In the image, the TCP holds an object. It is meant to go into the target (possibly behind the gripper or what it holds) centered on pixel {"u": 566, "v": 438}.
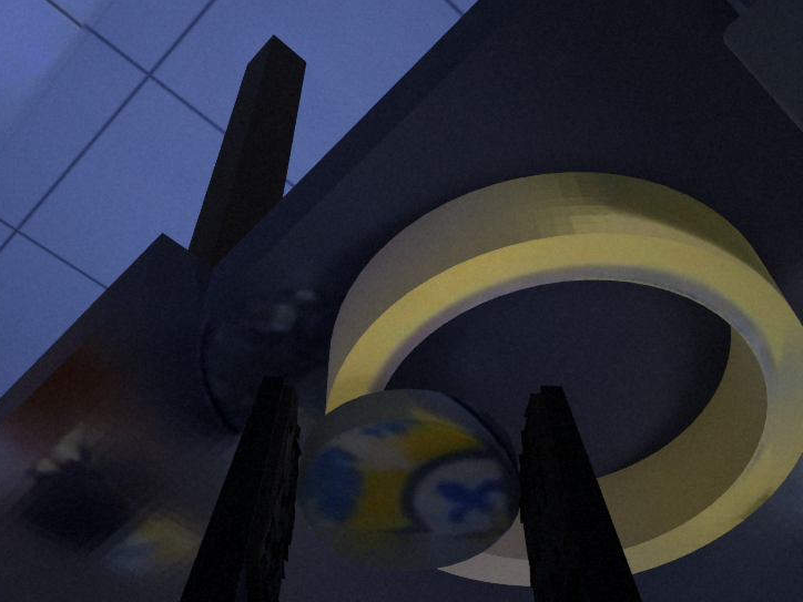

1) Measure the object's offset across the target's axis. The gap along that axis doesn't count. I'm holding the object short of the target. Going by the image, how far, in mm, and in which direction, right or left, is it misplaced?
32.9 mm, left

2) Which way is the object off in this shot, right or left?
It's off to the left.

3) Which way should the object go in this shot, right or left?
It should go right.

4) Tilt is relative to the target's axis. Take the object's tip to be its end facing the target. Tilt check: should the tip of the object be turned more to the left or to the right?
left

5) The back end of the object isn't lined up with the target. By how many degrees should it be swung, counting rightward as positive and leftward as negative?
+2°

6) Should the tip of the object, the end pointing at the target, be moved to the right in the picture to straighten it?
No
